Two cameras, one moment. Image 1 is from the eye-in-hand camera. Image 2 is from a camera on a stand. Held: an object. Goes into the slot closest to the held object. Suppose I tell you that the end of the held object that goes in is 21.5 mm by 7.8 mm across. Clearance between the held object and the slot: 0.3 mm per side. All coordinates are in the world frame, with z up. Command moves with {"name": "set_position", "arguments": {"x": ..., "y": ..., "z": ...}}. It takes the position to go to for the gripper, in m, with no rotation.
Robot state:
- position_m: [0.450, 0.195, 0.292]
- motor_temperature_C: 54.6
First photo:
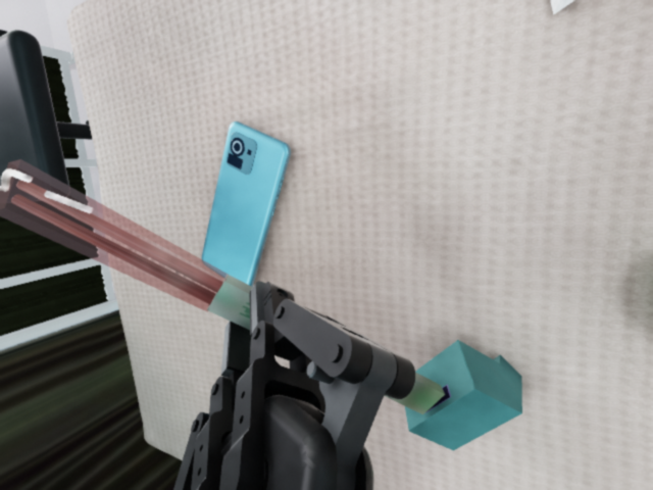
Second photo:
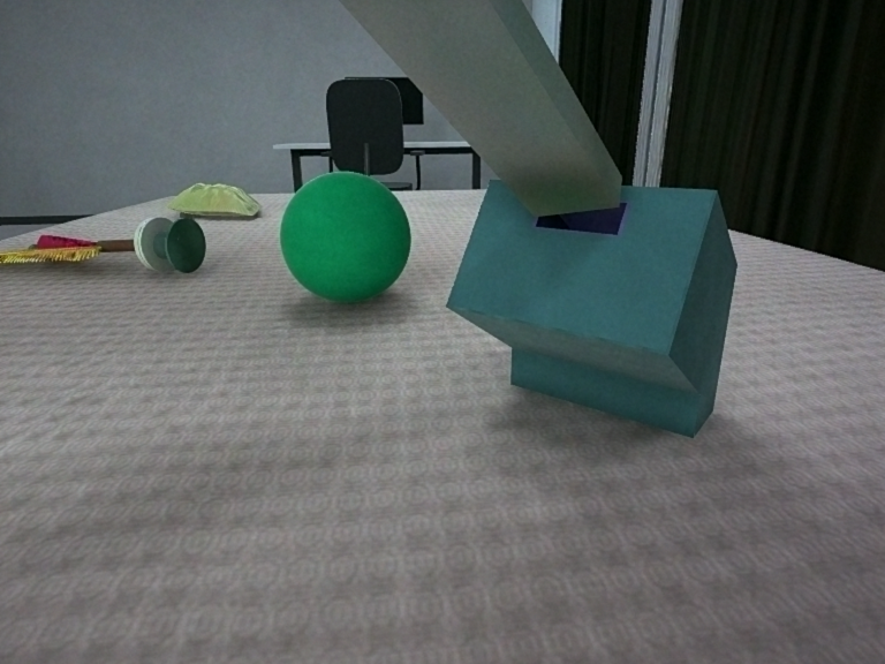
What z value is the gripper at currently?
0.292
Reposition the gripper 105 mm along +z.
{"name": "set_position", "arguments": {"x": 0.450, "y": 0.195, "z": 0.397}}
